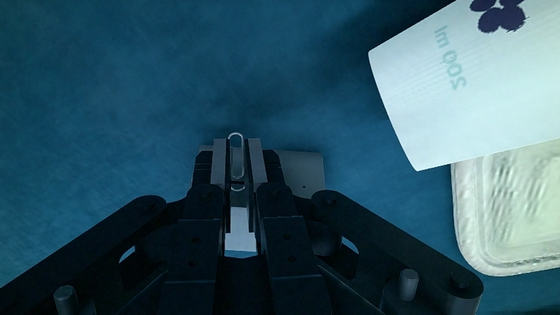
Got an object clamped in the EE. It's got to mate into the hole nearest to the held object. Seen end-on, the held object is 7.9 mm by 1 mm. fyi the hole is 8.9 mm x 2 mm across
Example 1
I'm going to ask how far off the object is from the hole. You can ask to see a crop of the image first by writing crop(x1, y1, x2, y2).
crop(180, 120, 300, 240)
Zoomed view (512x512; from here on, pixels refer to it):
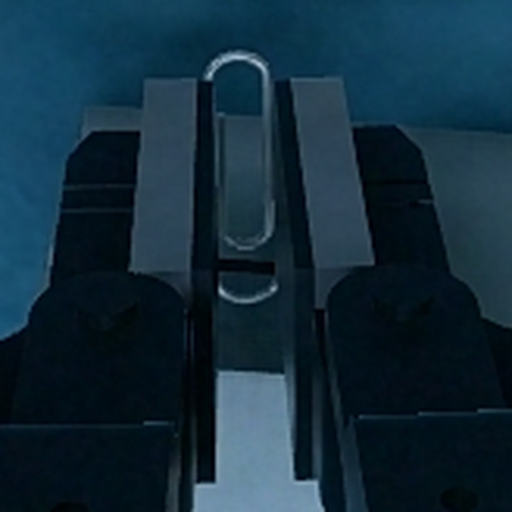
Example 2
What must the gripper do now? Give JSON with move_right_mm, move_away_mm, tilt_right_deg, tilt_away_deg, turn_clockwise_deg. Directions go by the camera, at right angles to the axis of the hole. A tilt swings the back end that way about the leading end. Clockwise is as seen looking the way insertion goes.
{"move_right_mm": -0.1, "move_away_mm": 8.0, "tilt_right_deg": 2, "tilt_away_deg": -12, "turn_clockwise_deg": 8}
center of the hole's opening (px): x=246, y=266
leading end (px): x=246, y=302
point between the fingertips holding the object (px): x=246, y=198
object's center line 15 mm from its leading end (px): x=244, y=174
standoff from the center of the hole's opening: 2.1 mm
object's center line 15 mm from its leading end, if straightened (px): x=248, y=192
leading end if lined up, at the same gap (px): x=247, y=251
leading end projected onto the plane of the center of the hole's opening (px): x=246, y=317
